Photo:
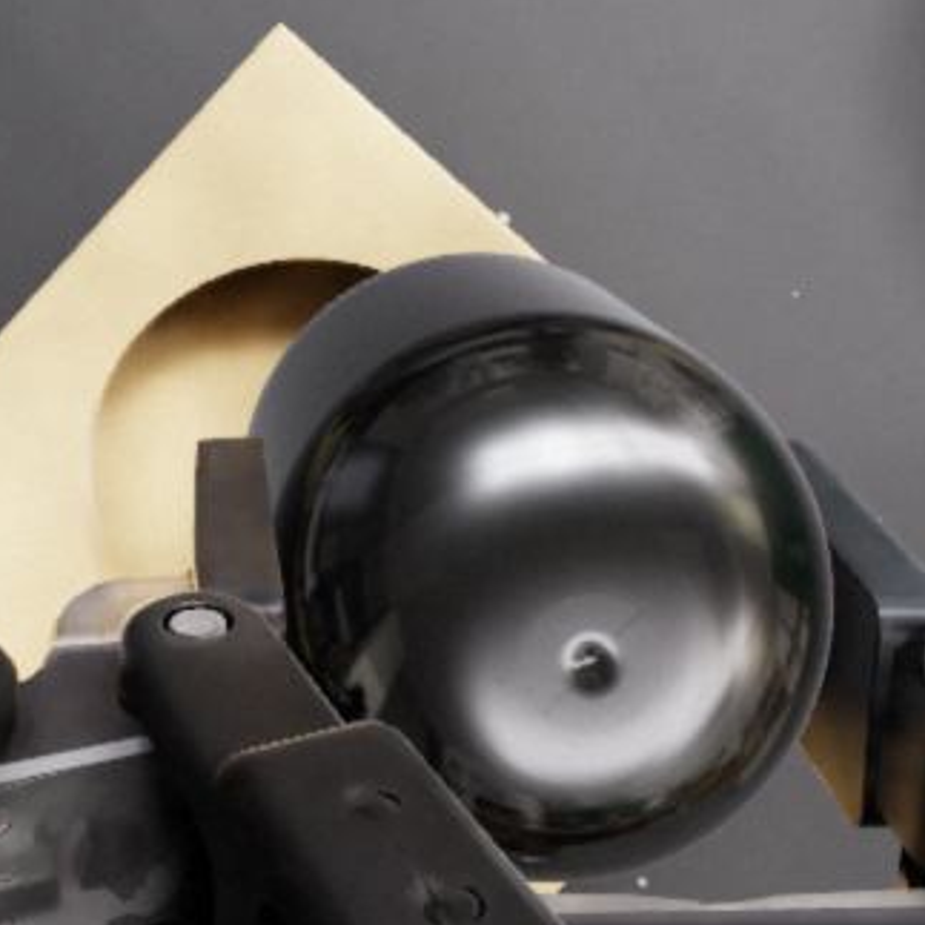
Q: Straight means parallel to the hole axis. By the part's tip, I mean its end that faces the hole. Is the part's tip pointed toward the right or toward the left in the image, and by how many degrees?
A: Toward the left, 3°
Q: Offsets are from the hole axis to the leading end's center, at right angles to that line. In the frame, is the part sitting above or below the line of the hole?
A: Above
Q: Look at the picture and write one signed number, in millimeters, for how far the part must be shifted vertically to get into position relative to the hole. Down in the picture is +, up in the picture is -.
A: +2.6 mm
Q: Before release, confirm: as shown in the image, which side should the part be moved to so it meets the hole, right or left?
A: Left
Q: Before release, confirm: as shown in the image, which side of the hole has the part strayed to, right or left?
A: Right
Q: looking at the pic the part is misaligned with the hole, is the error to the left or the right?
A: to the right
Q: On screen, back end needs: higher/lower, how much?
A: Higher, 4°
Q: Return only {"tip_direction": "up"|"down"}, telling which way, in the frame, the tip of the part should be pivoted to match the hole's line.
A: {"tip_direction": "down"}
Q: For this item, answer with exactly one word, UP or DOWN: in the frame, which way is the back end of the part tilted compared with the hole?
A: DOWN
